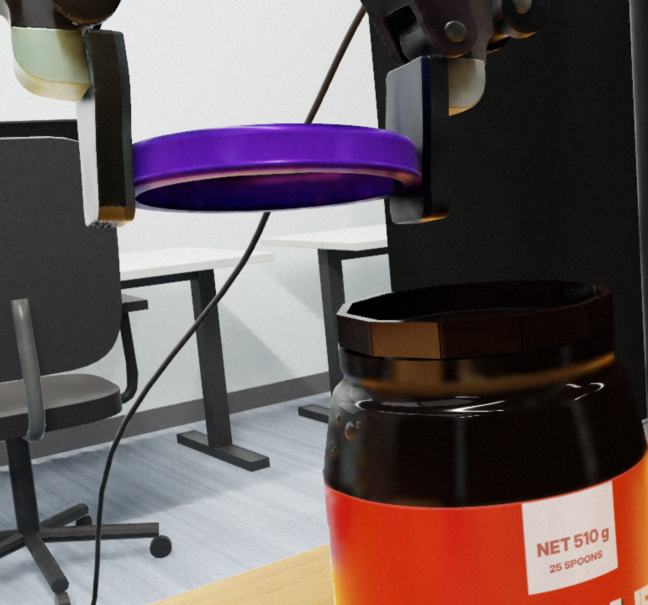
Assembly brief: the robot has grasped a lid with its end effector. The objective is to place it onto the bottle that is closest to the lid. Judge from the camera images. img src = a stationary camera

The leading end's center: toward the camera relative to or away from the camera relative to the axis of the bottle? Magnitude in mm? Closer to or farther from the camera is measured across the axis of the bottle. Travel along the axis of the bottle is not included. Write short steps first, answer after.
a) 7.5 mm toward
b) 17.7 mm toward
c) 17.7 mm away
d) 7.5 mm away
Leading end at [273, 193], bottle at [474, 297]
Gap along the axis ≈ 24.8 mm
Pushed straight on, it lands at [284, 303]
Its miss has a component of 10.6 px away from the camera
Scale that way ≈ 0.6 px/mm
Offset = 10.6 / 0.6 = 17.7 mm
Final answer: c
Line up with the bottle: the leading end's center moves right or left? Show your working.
Leading end at [273, 193], bottle at [474, 297]
Gap along the axis ≈ 24.8 mm
Pushed straight on, it lands at [284, 303]
Its miss has a component of 190.1 px left
Scale that way ≈ 4.55 px/mm
Offset = 190.1 / 4.55 = 41.8 mm
Final answer: right
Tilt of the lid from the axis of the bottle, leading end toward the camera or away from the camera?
toward
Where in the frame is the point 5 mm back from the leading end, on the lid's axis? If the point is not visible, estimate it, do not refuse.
[271, 171]
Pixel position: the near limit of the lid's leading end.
[256, 170]
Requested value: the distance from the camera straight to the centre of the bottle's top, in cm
23.0 cm
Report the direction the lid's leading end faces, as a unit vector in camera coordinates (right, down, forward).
[0.09, 1.00, -0.02]
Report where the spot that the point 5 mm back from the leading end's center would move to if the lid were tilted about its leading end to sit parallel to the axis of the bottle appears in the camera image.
[271, 171]
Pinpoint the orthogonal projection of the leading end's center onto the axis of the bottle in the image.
[466, 183]
